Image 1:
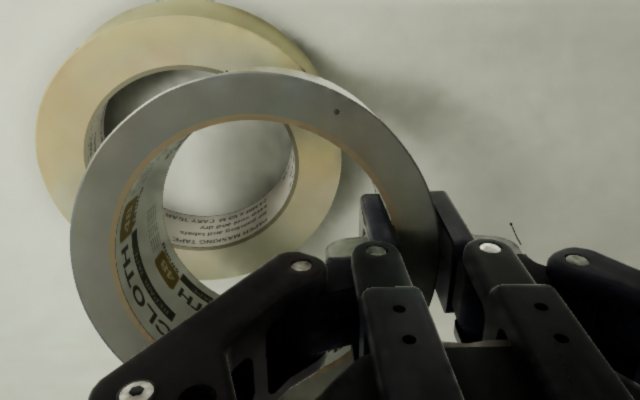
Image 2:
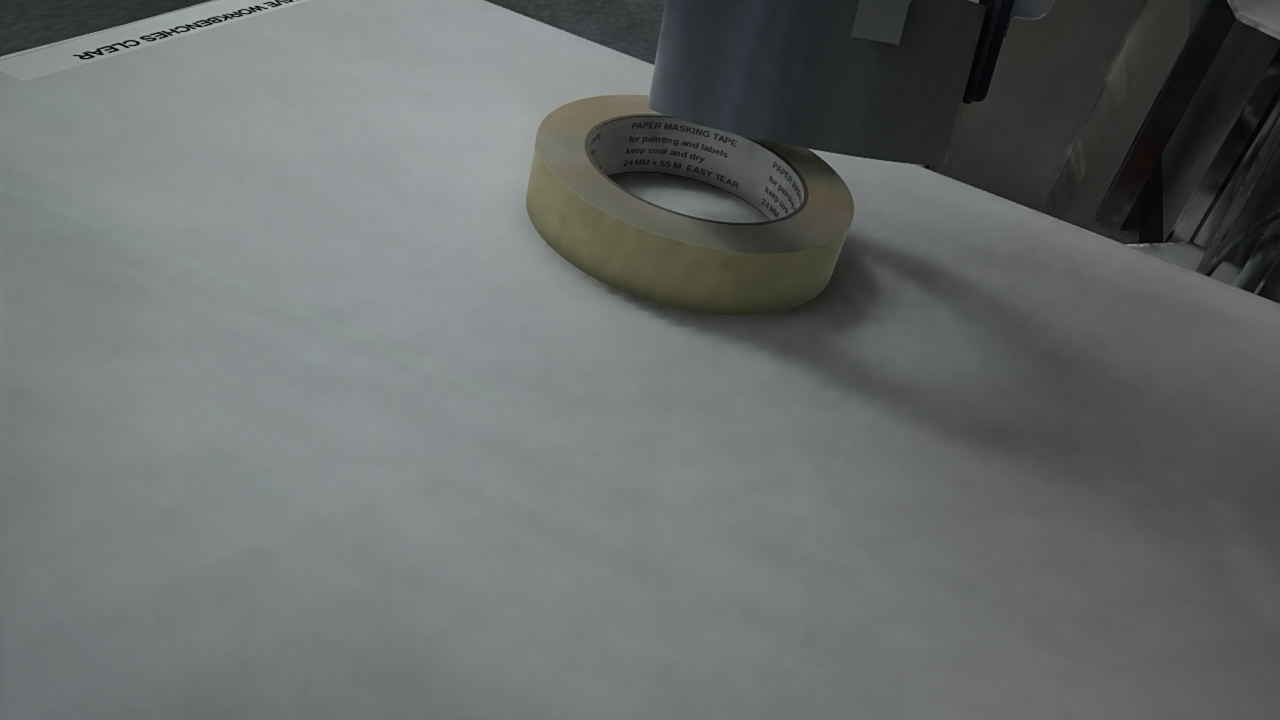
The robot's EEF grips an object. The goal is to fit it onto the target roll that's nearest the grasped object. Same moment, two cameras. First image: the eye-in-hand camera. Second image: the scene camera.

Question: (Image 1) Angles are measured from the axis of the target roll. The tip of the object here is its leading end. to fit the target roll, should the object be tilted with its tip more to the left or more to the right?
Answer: left
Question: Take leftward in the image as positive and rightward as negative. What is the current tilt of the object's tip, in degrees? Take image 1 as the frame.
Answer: -7°
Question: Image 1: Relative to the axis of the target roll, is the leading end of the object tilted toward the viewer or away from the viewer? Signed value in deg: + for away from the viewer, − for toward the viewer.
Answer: +17
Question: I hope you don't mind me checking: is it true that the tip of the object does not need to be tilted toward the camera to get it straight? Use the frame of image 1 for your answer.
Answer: No
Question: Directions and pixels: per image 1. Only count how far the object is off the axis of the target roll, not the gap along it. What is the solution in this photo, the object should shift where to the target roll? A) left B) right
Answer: A
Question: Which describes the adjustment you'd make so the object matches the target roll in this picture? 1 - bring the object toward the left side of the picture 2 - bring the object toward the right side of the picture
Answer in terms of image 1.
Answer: 1
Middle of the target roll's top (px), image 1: (194, 167)
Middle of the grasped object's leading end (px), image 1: (269, 210)
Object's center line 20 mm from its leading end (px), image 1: (265, 227)
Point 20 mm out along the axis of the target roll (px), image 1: (188, 194)
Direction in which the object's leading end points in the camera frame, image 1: [-0.02, -0.26, 0.96]
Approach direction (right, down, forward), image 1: [-0.09, -0.54, 0.84]
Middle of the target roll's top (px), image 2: (697, 165)
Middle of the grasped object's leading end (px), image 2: (795, 132)
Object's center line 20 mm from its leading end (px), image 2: (808, 72)
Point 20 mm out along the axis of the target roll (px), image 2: (711, 113)
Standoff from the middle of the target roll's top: 23 mm
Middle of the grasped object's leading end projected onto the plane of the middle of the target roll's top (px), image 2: (775, 192)
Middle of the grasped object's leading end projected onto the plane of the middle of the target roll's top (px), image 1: (268, 178)
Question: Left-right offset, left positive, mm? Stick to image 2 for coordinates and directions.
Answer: -29 mm
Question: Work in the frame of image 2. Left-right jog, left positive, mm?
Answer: 29 mm
